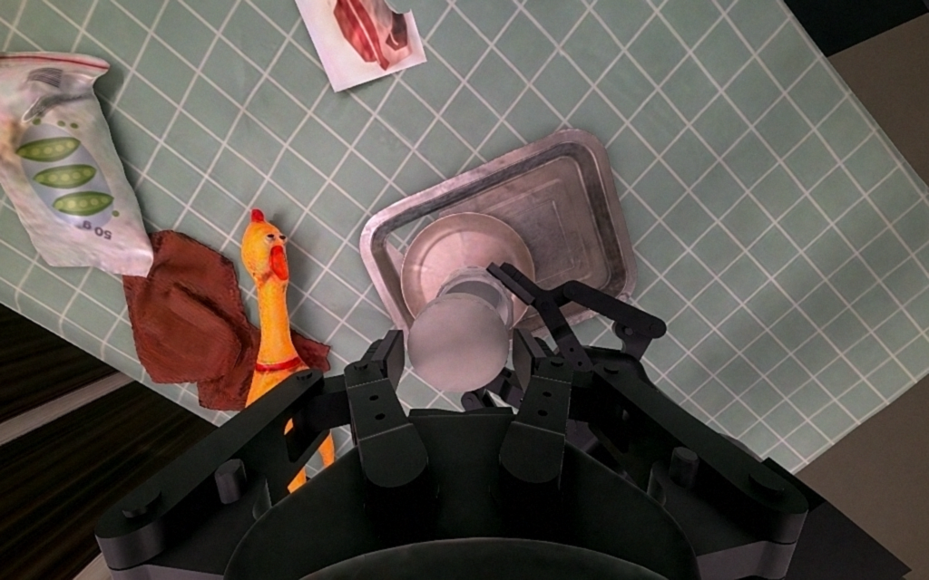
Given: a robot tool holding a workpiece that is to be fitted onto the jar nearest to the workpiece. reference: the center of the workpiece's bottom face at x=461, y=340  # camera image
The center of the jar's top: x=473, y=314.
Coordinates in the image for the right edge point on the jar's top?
x=511, y=312

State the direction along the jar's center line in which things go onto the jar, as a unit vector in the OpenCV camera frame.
[-0.01, -0.24, 0.97]

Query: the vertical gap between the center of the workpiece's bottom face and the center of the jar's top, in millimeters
15.6 mm

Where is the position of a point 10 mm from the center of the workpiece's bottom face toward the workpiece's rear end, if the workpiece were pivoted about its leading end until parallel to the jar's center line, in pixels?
x=461, y=348

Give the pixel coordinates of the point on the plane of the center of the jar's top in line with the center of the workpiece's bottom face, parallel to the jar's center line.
x=461, y=330

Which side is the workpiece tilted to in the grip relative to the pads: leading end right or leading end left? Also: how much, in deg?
0 degrees

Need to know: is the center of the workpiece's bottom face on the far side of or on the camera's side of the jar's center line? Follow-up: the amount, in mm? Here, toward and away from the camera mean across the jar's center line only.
far side, 9.4 mm

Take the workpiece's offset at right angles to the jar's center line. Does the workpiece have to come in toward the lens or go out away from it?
in
